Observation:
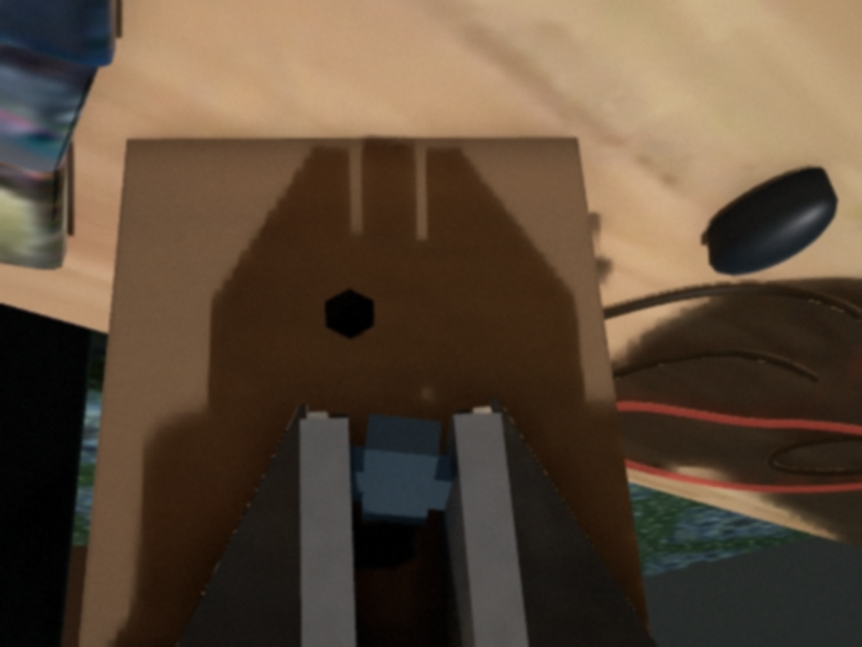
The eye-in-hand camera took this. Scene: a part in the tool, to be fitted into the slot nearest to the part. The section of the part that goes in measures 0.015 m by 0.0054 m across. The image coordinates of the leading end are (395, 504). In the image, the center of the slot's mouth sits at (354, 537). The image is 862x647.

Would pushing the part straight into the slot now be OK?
No. Swing the part's back end 5° down in the image, pivoting on its leading end. Twist it 8° counterclockwise, as seen from its back end. Move the part 6 mm left and 3 mm down in the image. Then slide it straight in.

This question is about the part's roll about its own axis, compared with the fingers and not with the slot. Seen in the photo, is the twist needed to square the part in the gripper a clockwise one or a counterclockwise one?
It's a counterclockwise twist.

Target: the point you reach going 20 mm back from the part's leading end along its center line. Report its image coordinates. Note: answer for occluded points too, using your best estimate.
(402, 445)

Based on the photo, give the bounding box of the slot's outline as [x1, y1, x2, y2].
[290, 505, 419, 570]

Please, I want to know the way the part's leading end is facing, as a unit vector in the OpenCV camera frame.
[-0.07, 0.53, 0.85]

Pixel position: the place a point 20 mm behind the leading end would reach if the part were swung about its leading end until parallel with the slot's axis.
(401, 459)

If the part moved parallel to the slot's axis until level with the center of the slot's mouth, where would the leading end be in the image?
(393, 520)

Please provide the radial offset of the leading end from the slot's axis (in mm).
6 mm
